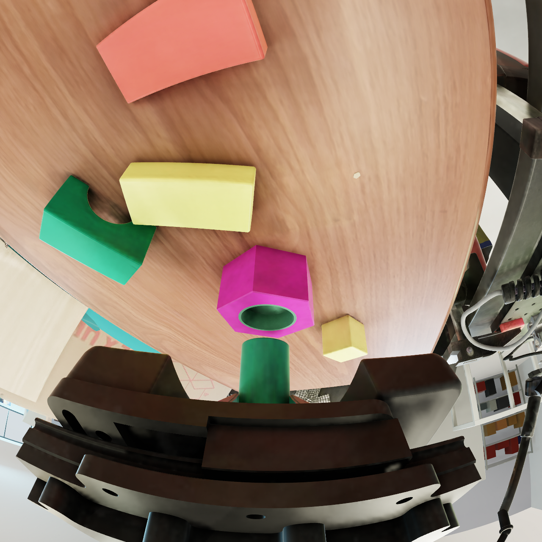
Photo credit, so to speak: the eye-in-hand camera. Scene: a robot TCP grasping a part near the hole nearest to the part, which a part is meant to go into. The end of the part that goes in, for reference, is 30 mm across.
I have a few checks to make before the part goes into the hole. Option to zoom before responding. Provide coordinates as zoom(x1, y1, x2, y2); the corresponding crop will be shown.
zoom(180, 270, 360, 450)
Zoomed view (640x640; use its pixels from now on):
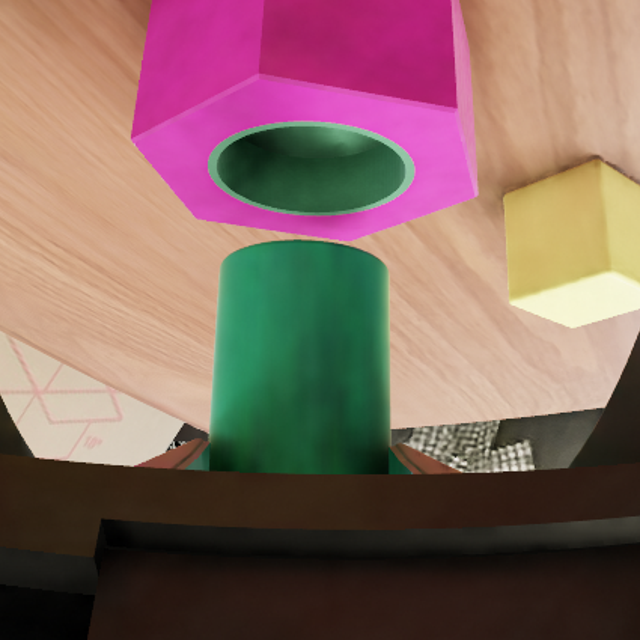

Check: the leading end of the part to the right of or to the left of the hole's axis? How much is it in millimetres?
1 mm left

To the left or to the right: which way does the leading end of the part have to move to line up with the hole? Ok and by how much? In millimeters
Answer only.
1 mm right

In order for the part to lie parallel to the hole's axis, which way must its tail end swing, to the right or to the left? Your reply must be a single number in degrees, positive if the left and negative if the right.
0.4

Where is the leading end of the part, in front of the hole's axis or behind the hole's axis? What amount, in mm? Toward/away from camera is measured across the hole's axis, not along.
14 mm behind

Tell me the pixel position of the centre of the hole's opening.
(311, 173)

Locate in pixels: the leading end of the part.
(304, 269)

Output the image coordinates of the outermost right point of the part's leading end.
(389, 272)

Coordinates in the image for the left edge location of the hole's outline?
(216, 168)

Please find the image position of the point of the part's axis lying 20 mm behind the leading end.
(300, 378)

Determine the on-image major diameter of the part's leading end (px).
169

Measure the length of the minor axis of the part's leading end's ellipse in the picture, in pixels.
60

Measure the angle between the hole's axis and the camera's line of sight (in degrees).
63.1

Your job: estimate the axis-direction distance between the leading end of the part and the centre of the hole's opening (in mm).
12

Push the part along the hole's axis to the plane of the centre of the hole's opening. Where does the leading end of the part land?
(306, 207)

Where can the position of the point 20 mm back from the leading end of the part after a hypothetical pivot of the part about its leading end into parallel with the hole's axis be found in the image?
(300, 378)
